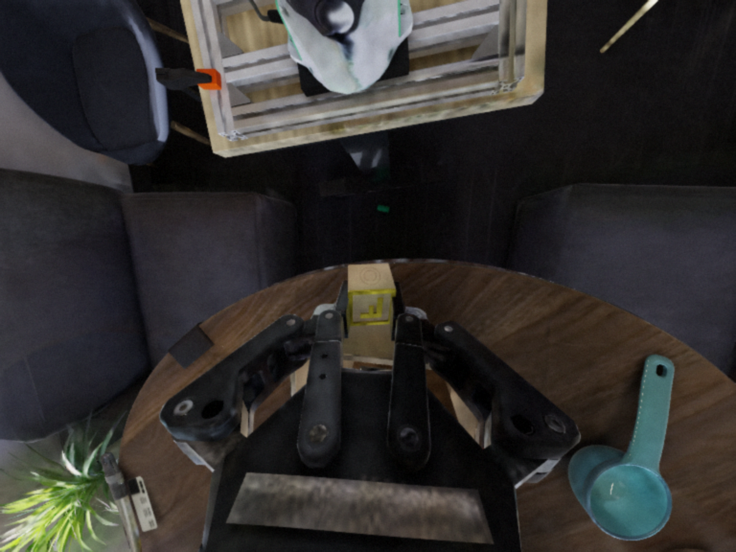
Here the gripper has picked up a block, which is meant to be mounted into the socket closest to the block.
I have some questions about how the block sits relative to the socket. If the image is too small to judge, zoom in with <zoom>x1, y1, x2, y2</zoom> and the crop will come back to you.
<zoom>250, 270, 440, 460</zoom>
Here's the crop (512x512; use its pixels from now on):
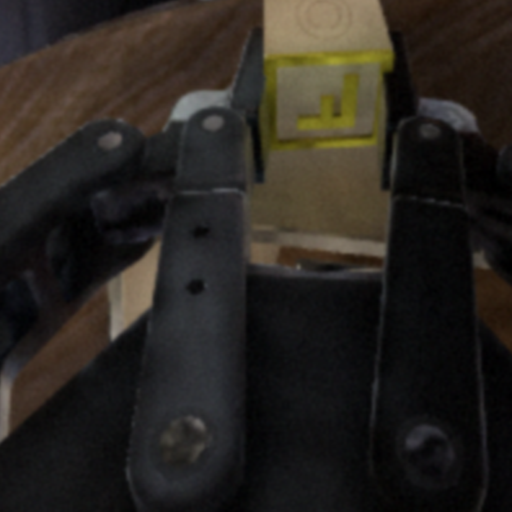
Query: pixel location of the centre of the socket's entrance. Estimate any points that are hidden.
(347, 303)
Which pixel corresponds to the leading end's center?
(320, 105)
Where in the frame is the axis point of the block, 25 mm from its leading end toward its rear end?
(320, 29)
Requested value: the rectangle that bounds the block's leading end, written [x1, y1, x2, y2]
[265, 65, 383, 152]
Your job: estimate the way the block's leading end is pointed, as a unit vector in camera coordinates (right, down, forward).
[0.00, 0.82, 0.57]
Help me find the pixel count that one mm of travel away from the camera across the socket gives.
2.4
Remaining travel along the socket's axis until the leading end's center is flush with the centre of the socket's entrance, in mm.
55.8 mm
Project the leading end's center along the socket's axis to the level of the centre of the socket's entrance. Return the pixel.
(313, 290)
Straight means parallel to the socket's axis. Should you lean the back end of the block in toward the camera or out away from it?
away
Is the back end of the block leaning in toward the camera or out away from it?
toward
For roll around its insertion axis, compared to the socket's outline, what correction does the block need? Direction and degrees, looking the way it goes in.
Clockwise 12°
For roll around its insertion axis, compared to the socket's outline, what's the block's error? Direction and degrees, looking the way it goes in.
Counterclockwise 12°
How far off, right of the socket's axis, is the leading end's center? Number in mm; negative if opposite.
-9.6
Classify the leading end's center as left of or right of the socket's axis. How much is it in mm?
left, 9.6 mm
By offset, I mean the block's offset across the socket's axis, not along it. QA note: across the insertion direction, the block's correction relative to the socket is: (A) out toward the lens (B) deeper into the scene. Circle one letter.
A
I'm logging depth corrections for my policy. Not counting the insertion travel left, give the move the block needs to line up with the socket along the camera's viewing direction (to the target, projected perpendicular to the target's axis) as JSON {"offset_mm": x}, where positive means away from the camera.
{"offset_mm": -4.4}
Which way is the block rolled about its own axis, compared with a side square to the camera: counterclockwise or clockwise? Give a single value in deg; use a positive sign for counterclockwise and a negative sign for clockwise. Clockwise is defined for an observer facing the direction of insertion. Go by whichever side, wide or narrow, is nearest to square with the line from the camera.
5
